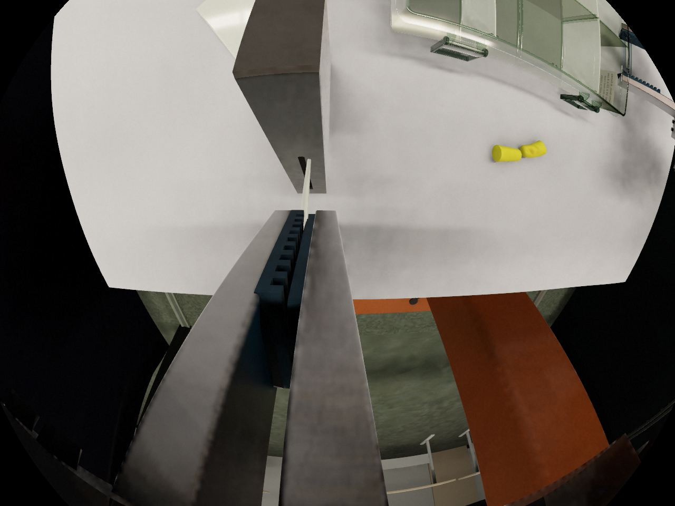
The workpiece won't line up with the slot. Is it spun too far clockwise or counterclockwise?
It's spun 9° too far clockwise.

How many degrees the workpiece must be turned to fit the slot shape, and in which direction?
9° counterclockwise

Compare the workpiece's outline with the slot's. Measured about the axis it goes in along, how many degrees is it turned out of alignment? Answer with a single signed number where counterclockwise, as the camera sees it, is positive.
-9 degrees

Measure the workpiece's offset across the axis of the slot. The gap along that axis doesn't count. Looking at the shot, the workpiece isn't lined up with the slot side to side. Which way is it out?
Left

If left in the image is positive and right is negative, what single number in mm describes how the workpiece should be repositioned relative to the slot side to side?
-1 mm

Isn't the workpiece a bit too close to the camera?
Yes

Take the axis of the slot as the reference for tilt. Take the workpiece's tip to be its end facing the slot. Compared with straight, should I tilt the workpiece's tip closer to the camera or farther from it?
Closer to the camera.

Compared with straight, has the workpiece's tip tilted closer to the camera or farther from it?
Farther from the camera.
